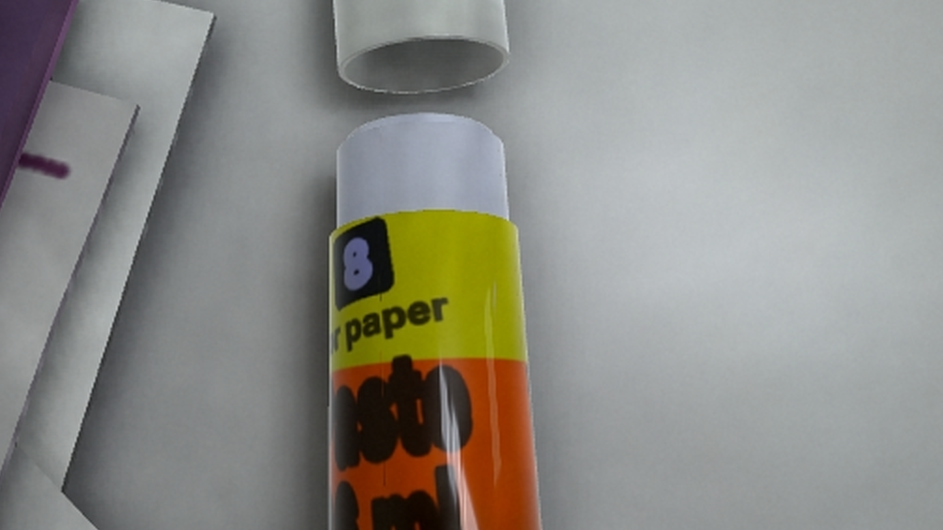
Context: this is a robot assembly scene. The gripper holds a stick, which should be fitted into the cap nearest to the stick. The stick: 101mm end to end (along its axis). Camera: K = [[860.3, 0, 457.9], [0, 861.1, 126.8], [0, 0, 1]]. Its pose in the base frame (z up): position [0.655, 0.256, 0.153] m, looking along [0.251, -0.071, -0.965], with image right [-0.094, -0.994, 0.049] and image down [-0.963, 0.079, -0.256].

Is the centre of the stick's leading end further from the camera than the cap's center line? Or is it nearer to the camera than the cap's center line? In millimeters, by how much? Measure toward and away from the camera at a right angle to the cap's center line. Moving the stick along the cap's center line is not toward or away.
Nearer, 2 mm

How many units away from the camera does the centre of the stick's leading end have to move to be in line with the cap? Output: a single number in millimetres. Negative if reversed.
2
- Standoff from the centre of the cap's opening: 13 mm

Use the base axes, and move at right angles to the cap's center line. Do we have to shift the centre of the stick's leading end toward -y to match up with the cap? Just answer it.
Yes

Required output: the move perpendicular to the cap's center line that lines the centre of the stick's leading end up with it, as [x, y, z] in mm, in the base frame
[0.0, -1.8, -2.0]
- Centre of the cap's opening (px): [424, 67]

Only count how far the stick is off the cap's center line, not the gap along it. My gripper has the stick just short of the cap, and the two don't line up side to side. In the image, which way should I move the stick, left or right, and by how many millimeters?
Right, 2 mm
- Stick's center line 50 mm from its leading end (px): [433, 470]
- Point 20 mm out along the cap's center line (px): [434, 183]

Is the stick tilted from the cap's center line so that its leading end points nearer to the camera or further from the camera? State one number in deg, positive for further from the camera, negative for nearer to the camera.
7

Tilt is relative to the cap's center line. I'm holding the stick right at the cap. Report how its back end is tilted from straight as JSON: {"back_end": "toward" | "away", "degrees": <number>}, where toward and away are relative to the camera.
{"back_end": "toward", "degrees": 7}

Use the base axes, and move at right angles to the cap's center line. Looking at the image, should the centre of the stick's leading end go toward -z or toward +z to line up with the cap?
-z

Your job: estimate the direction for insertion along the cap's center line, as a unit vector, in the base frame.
[1.00, 0.00, 0.00]

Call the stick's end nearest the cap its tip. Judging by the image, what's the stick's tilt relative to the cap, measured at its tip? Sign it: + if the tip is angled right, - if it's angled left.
2°

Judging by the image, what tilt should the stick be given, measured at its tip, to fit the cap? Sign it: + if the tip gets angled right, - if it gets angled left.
-2°
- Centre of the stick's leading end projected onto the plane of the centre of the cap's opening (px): [413, 64]
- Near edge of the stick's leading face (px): [417, 111]
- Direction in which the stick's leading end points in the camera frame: [-0.05, -0.93, 0.37]
